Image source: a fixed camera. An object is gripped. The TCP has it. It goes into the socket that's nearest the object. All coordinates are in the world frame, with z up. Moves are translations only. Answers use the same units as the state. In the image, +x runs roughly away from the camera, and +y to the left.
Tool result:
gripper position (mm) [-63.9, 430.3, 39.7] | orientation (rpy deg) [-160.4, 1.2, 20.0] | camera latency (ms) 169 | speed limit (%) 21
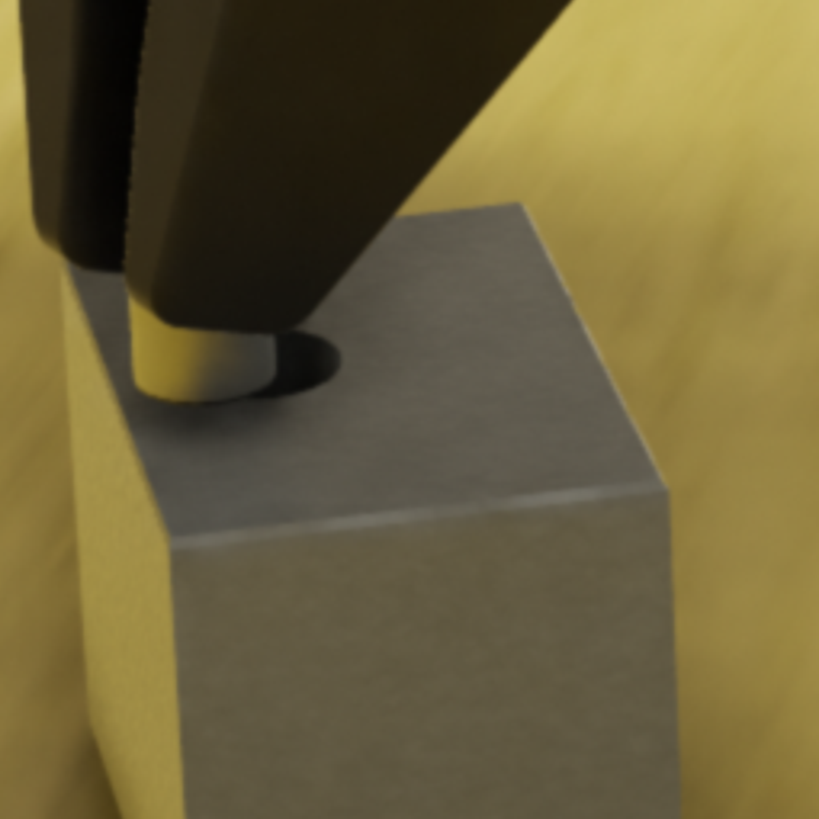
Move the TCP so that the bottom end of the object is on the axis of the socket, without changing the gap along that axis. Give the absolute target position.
[-60.3, 426.4, 39.7]

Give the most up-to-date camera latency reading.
169 ms

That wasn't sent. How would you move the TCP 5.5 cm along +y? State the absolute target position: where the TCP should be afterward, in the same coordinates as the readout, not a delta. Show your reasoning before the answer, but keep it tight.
Now at [-63.9, 430.3, 39.7]
Move by [0.0, 55.0, 0.0]
x: -63.9 + 0.0 = -63.9
y: 430.3 + 55.0 = 485.3
z: 39.7 + 0.0 = 39.7
So: [-63.9, 485.3, 39.7]
